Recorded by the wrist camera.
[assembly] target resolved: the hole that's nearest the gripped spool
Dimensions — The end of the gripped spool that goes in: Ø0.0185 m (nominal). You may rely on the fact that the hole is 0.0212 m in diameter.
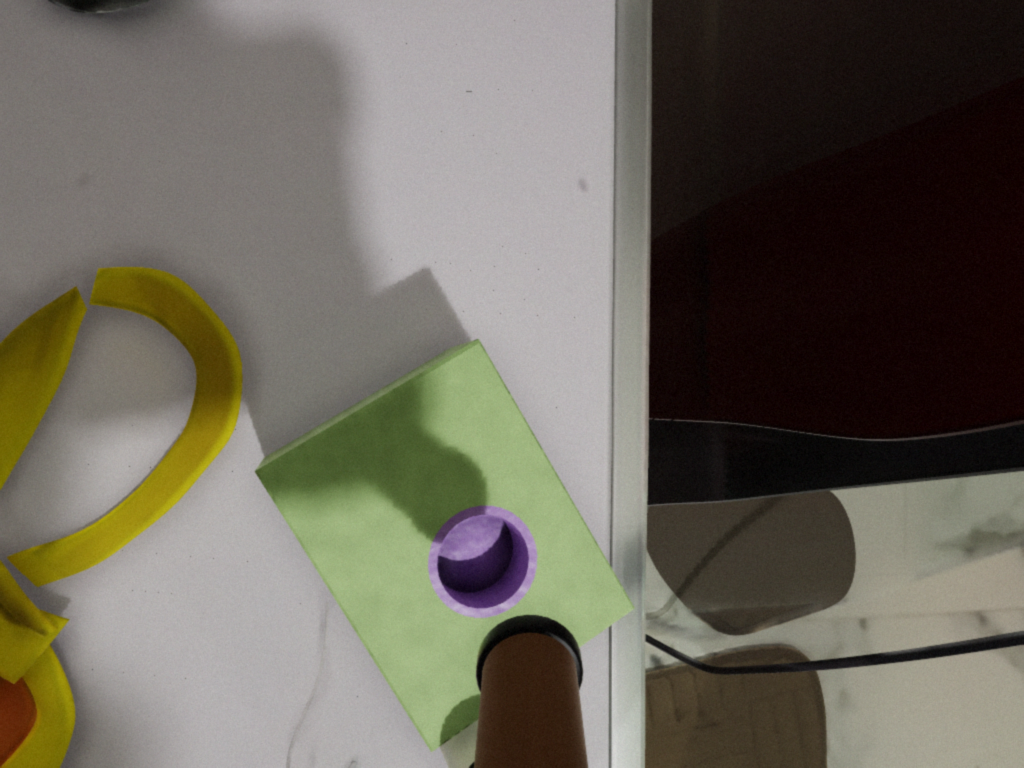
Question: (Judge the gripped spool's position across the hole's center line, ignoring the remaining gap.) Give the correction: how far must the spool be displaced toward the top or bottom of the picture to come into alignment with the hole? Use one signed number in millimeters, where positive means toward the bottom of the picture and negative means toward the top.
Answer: -9.1 mm
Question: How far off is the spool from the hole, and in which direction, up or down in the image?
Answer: 9.1 mm down
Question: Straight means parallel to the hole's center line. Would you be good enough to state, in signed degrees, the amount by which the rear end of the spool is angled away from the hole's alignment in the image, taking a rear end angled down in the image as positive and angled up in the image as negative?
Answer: +14°
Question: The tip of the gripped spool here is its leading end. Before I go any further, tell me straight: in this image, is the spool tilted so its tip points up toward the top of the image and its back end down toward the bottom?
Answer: Yes
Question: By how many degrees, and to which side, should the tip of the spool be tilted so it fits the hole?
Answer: 13° to the left
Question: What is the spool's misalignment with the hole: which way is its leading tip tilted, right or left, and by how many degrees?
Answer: Right, 13 degrees
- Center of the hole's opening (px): (483, 561)
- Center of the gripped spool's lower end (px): (529, 660)
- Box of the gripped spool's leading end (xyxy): [477, 613, 580, 706]
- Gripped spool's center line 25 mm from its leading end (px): (533, 754)
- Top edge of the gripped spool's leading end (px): (529, 612)
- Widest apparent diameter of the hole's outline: 95 px
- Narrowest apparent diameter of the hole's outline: 89 px
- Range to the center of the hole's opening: 19.0 cm
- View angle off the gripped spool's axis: 32°
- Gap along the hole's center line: 41.8 mm
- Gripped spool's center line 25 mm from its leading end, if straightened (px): (573, 714)
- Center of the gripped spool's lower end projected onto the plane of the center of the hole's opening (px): (481, 601)
